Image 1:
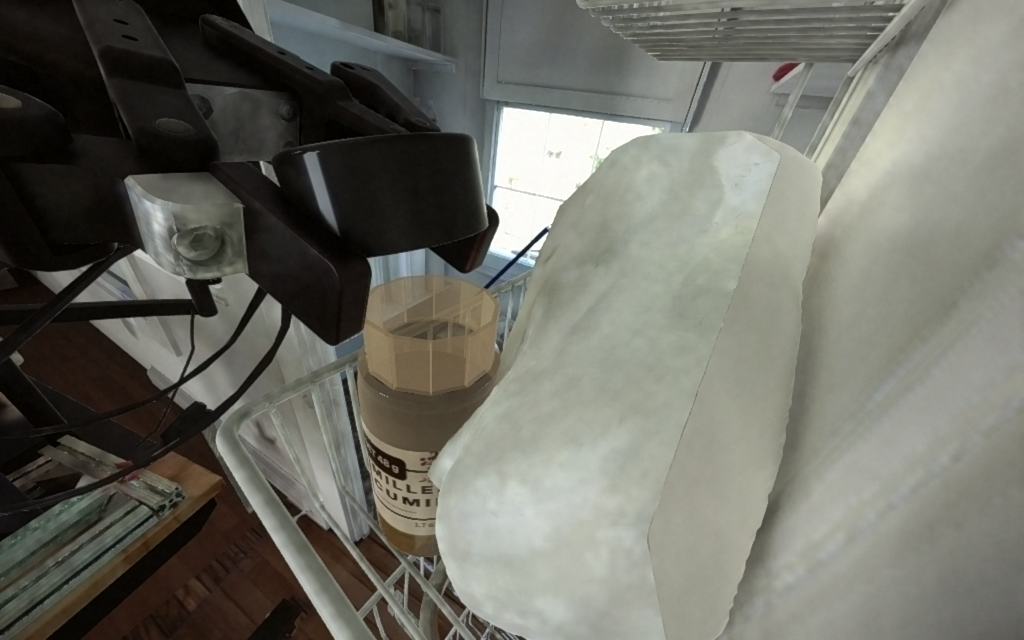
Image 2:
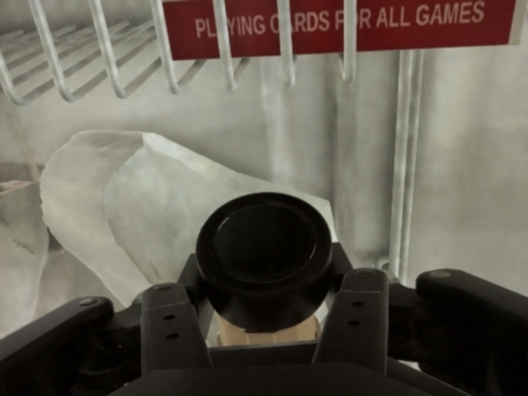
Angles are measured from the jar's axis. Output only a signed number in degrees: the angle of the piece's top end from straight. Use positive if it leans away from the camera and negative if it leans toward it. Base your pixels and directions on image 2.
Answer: -16.0

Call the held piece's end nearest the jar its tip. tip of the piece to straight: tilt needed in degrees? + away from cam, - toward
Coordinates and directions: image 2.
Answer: -16.0°

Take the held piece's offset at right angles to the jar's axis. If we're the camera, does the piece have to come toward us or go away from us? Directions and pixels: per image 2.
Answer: away from us

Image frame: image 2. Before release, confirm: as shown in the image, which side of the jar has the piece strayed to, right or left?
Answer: Right

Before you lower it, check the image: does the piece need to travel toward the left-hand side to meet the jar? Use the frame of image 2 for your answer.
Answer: Yes

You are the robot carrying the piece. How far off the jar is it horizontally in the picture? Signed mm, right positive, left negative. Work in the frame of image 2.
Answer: +1.9 mm
